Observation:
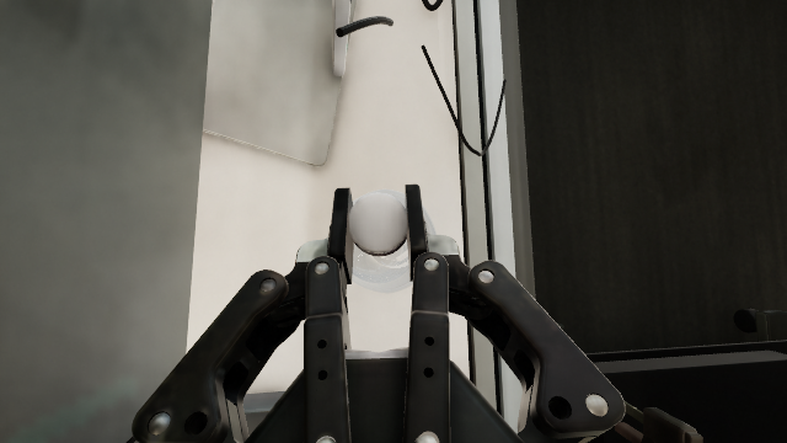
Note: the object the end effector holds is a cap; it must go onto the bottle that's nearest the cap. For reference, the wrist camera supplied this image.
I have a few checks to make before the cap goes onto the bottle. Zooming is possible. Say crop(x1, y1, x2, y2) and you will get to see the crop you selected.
crop(310, 170, 440, 300)
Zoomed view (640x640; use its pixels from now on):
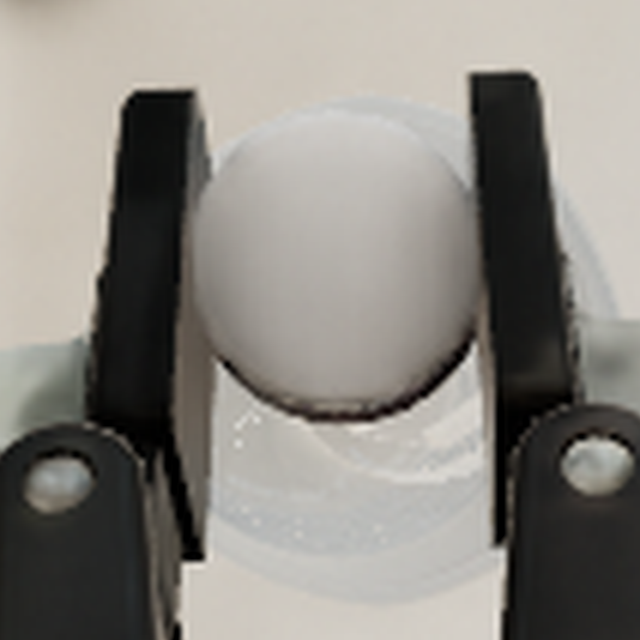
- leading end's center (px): (342, 278)
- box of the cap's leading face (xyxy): [195, 133, 489, 425]
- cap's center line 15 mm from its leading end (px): (335, 257)
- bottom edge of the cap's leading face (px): (341, 425)
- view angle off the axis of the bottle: 7°
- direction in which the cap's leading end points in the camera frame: [0.00, 0.13, 0.99]
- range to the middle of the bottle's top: 18.3 cm
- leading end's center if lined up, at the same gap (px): (429, 339)
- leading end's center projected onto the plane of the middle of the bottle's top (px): (337, 281)

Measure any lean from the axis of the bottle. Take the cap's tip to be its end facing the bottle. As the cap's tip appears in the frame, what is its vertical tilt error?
Tip tilted down

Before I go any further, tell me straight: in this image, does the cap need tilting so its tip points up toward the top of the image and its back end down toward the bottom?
Yes

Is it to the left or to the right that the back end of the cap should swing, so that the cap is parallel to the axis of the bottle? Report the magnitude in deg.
right, 7°

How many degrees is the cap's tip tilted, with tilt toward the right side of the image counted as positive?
7°

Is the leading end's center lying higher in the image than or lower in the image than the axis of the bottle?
higher

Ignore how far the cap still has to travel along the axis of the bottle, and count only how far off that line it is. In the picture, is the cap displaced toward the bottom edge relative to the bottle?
No
